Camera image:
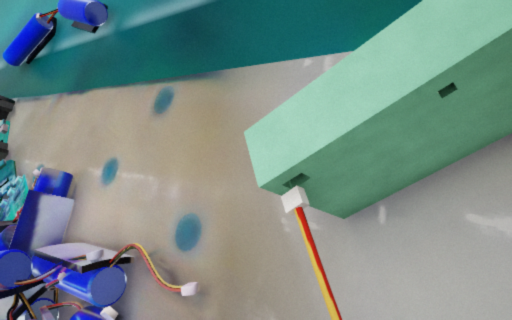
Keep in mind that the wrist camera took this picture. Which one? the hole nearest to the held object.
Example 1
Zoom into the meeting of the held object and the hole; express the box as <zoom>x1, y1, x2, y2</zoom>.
<zoom>220, 140, 390, 310</zoom>
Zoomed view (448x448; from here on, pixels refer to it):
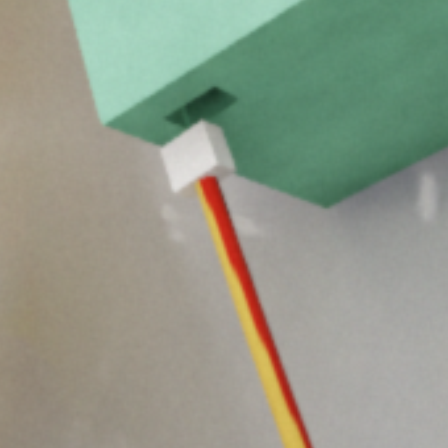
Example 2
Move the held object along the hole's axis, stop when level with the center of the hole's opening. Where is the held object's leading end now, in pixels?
(188, 125)
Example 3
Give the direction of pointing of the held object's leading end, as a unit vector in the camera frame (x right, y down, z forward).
[-0.17, -0.76, 0.63]
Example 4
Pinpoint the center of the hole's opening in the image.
(202, 109)
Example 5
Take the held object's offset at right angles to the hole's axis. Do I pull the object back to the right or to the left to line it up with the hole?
right
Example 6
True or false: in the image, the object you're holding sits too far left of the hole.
True
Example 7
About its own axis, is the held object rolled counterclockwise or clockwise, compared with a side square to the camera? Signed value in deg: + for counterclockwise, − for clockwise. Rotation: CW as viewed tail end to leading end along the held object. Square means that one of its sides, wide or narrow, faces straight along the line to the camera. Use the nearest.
33
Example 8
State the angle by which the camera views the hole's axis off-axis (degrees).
63°
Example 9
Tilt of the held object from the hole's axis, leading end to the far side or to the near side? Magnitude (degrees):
Far side, 7°
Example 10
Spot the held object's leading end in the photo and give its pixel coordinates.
(192, 137)
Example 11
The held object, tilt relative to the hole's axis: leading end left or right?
Right
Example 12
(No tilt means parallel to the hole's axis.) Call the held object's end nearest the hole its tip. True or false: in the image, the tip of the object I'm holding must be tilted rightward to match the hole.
False
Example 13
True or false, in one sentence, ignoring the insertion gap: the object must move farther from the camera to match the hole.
False, it must not move farther from the camera.
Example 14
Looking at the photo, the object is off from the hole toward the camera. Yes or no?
No
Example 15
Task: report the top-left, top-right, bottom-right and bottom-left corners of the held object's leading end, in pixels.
(159, 146), (201, 117), (224, 128), (182, 157)
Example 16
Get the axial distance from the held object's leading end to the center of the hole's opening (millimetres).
1.4 mm
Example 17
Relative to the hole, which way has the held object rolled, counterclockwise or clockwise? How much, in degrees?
Counterclockwise, 3°
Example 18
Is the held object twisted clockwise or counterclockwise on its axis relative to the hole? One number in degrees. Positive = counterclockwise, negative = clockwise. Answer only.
3
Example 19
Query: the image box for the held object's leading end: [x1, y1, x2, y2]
[159, 117, 224, 157]
